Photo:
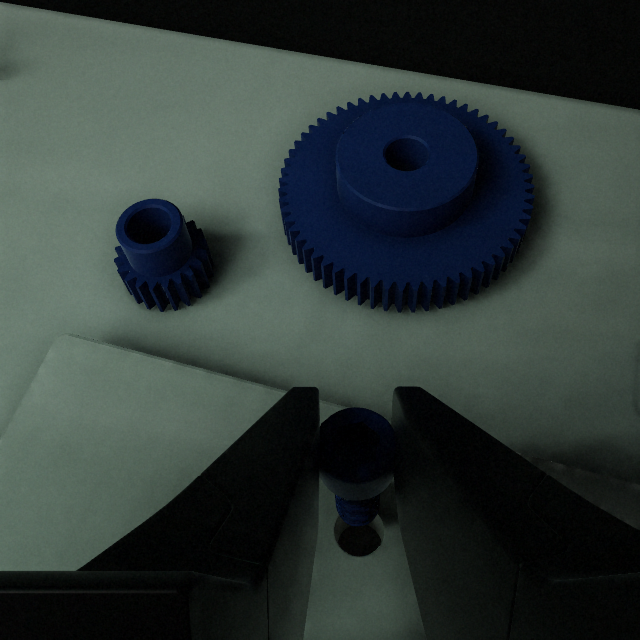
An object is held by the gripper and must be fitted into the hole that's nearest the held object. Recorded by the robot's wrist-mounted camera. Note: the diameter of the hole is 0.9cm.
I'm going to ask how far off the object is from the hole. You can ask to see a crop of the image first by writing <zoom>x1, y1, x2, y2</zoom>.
<zoom>270, 420, 450, 600</zoom>
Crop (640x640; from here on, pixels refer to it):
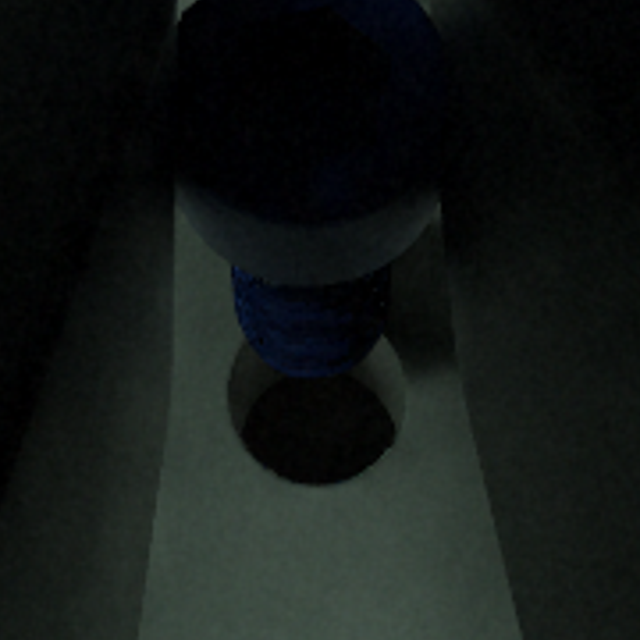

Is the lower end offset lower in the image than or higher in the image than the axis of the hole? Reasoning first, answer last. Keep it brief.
Lower end at (311, 301), hole at (317, 393)
Gap along the axis ≈ 4.0 mm
Pushed straight in, it lands at (312, 321)
Its miss has a component of 71.9 px up in the image
Scale that way ≈ 19.38 px/mm
Offset = 71.9 / 19.38 = 3.7 mm
So: Higher

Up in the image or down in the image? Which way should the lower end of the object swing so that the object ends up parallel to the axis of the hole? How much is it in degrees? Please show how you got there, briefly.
Lower end at (311, 301)
20 mm back along its center line: (307, 153)
If it were straight, that would be at (306, 183)
The difference has a component of 29.9 px up in the image
At about 21.96 px/mm, that's 29.9 / 21.96 = 1.4 mm
Its rear end leans asin(1.4 / 20) = 4° that way, so its lower end points down in the image
So: Up, 4 degrees
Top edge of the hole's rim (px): (314, 305)
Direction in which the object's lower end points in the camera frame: [0.05, 0.55, 0.84]
